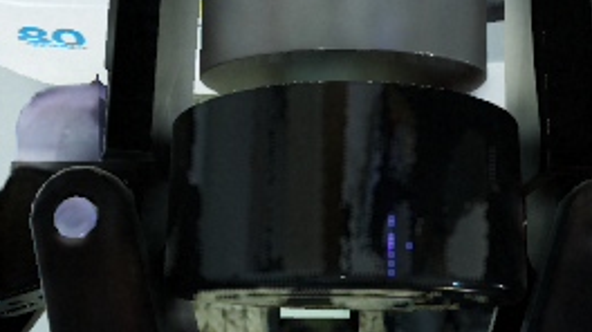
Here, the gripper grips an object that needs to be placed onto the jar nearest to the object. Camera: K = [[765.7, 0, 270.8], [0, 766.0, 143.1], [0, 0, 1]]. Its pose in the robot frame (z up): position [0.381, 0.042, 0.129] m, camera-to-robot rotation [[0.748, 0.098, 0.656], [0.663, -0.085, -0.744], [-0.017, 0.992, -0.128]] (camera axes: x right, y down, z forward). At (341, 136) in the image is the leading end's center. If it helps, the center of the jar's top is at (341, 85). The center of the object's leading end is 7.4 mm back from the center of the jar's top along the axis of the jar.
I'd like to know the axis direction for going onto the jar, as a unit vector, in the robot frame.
[0.00, 0.00, -1.00]

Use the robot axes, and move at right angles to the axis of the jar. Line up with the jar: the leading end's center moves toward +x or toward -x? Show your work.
Move to the right ≈ -0.1 mm, along [0.69, 0.73, 0.00]
Move away from the viewer ≈ 2.3 mm, along [0.73, -0.69, 0.00]
x: -0.1 × 0.69 + 2.3 × 0.73 = 1.6 mm
So: +x

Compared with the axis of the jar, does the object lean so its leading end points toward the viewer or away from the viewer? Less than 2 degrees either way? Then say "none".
Away

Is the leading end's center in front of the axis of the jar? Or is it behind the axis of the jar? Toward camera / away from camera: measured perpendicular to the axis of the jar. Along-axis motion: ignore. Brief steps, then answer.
Leading end at (341, 136), jar at (341, 85)
Gap along the axis ≈ 7.4 mm
Pushed straight on, it lands at (342, 81)
Its miss has a component of 3.6 px toward the viewer
Scale that way ≈ 1.53 px/mm
Offset = 3.6 / 1.53 = 2.4 mm
So: In front

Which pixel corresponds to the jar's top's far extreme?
(340, 109)

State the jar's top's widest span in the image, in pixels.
289

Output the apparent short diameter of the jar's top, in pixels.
60

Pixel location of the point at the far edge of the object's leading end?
(341, 173)

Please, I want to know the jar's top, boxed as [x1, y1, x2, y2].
[199, 49, 488, 109]

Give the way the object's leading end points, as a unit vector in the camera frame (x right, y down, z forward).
[0.02, -0.97, 0.25]

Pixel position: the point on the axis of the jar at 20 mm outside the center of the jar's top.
(340, 232)

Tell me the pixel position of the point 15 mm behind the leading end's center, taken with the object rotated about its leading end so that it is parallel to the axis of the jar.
(341, 250)
